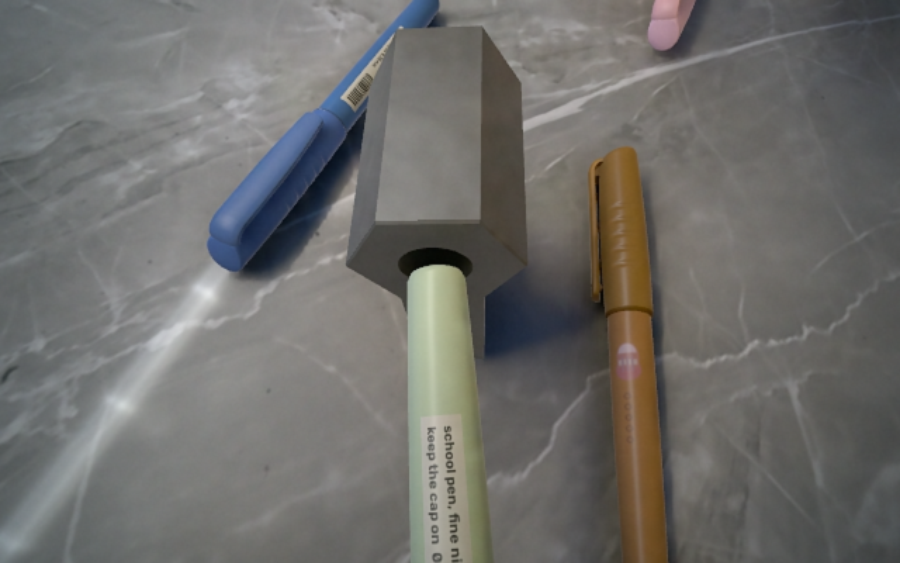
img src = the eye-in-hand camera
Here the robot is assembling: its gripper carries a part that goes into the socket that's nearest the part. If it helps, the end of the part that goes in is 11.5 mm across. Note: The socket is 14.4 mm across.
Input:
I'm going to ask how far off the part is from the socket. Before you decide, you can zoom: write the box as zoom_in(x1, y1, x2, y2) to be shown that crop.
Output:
zoom_in(150, 63, 650, 563)
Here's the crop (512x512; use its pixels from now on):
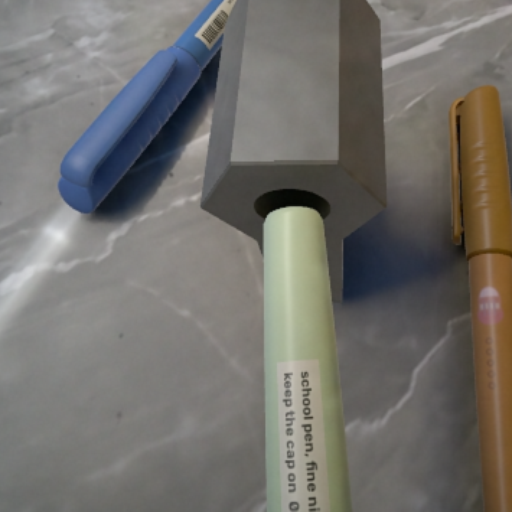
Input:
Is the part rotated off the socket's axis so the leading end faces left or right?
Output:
Left
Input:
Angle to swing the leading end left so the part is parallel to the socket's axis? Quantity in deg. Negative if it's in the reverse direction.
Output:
-5.8
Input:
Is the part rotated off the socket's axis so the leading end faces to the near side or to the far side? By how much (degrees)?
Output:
Near side, 5.3°
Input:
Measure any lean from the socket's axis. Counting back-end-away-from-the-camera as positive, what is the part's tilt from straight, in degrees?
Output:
5.3 degrees
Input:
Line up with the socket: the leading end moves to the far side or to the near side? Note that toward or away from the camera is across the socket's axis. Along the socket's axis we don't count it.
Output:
Far side
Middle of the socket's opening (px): (292, 208)
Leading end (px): (292, 213)
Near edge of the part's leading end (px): (293, 202)
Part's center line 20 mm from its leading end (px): (300, 335)
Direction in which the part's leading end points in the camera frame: [-0.06, -0.93, 0.36]
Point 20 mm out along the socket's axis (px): (286, 312)
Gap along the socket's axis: 6 mm
